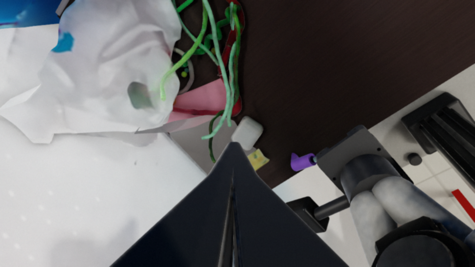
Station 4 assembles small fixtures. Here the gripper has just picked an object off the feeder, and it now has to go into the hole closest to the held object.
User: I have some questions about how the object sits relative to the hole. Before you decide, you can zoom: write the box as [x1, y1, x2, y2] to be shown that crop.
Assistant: [260, 110, 360, 210]
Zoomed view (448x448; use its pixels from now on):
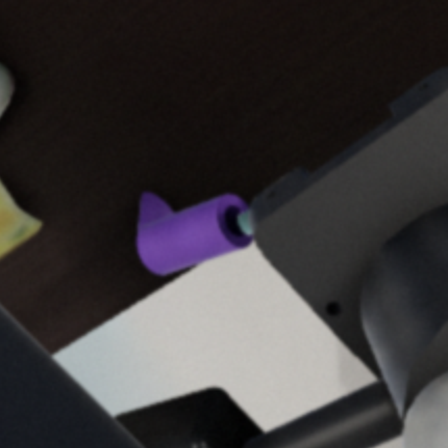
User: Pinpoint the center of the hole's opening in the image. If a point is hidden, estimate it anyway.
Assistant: (236, 220)
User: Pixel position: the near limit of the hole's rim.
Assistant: (225, 224)
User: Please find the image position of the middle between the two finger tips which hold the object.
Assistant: (387, 146)
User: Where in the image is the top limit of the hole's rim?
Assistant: (229, 205)
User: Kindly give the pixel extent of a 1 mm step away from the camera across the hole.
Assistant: 1.8
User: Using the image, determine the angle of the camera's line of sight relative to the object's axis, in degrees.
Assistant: 63 degrees
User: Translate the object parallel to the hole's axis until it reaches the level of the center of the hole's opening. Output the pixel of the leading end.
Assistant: (234, 228)
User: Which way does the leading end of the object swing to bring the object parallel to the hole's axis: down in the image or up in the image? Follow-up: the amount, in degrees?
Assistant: Hard to tell from this view: somewhere between 32 degrees up and 3 degrees up. I'd look again from closer, or from another side.
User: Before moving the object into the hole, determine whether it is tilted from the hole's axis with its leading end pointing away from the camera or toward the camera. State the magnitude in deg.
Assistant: Unclear from this view: somewhere between 33 degrees toward and 4 degrees toward. I'd look again from closer, or from another side.
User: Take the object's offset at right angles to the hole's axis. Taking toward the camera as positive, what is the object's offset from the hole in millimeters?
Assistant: 2.5 mm
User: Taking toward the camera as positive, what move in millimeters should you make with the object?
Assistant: -2.5 mm
